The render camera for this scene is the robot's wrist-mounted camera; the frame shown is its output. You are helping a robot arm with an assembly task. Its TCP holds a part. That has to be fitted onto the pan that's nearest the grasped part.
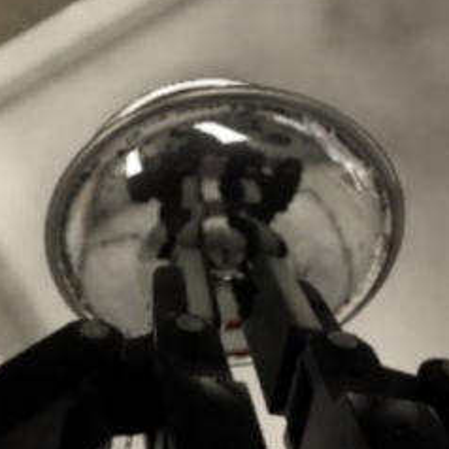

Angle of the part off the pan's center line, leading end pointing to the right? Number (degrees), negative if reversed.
-3
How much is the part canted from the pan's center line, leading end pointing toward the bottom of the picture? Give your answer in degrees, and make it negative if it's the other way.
-24
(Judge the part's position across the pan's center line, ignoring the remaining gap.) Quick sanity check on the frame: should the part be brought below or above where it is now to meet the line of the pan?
Below
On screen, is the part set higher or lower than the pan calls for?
higher
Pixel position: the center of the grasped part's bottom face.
[216, 245]
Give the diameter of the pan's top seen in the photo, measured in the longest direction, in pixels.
295 px
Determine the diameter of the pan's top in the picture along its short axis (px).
282 px
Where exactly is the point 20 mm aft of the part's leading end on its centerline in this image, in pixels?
[225, 294]
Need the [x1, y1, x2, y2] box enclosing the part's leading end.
[46, 83, 402, 364]
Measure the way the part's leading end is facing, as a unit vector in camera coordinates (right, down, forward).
[0.08, -0.59, 0.80]
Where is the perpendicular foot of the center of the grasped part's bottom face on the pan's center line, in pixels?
[216, 257]
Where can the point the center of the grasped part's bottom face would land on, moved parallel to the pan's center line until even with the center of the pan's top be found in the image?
[206, 216]
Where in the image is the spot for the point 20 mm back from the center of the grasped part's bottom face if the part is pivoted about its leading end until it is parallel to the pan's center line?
[223, 263]
